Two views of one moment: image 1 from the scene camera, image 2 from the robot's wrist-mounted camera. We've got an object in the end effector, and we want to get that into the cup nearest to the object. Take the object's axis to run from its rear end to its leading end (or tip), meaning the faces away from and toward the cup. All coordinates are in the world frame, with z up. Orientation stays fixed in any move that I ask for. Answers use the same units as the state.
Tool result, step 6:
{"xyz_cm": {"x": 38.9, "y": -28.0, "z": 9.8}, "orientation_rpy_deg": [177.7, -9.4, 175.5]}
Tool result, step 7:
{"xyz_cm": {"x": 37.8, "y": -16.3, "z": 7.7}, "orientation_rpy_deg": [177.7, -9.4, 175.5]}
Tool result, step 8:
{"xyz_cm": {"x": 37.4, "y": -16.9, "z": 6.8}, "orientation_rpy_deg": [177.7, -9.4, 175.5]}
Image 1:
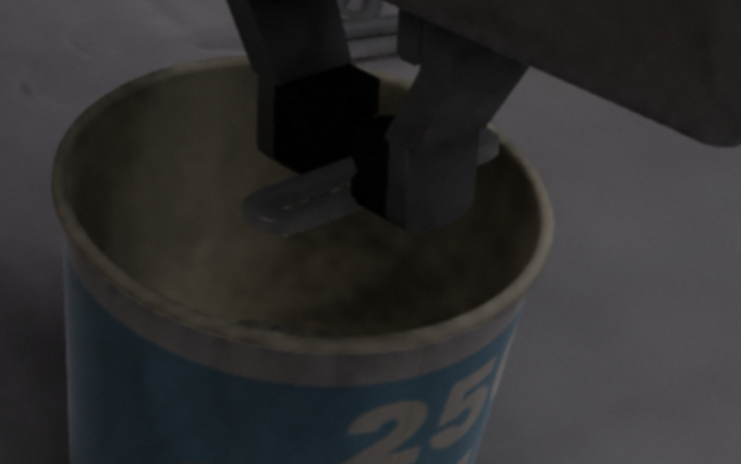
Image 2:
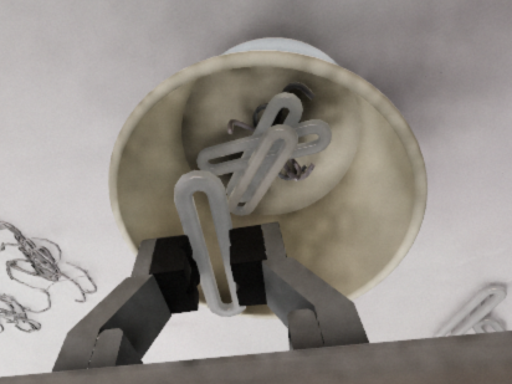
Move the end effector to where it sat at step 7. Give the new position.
{"x": 37.8, "y": -16.3, "z": 7.7}

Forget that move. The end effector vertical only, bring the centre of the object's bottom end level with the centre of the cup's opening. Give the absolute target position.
{"x": 37.4, "y": -16.9, "z": 6.2}

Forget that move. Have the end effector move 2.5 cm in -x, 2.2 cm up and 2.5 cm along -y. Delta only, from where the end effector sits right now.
{"x": -2.5, "y": -2.5, "z": 2.2}
